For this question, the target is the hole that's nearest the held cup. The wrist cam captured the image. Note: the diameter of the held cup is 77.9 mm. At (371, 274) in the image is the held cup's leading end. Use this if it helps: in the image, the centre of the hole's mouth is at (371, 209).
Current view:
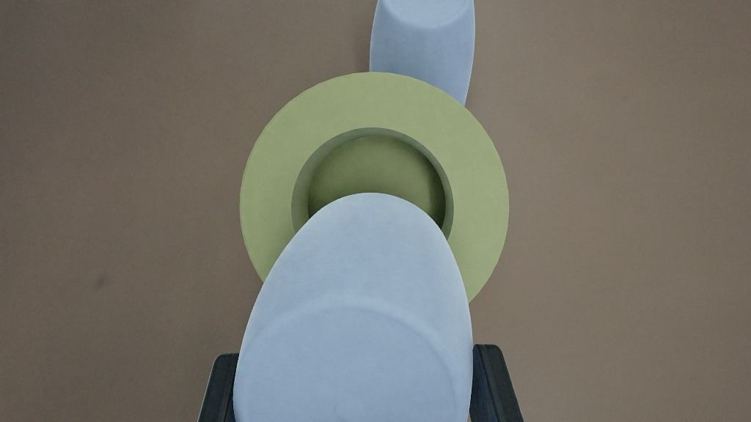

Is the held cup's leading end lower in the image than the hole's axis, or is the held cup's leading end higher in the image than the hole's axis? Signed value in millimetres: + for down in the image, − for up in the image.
30.4

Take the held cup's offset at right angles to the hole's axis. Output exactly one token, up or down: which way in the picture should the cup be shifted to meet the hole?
up

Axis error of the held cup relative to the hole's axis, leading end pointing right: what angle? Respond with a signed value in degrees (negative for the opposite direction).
-1

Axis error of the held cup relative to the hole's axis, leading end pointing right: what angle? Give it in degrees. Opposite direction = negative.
-1

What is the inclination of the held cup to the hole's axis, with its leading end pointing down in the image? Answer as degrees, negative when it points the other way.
-4

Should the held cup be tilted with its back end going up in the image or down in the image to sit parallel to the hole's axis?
Up

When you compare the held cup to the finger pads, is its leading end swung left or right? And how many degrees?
Right, 5°
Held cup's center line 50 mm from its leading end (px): (364, 314)
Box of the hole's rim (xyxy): [291, 127, 453, 289]
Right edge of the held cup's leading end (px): (453, 274)
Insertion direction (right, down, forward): [0.06, -0.07, 1.00]
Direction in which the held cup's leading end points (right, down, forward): [0.04, -0.14, 0.99]

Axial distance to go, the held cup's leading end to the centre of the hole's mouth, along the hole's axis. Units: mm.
Can't tell exactly when looking along the axis: probably 0 to 9 mm. A look from the side would settle it.
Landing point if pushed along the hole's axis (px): (371, 271)
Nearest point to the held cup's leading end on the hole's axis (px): (370, 210)
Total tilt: 4°
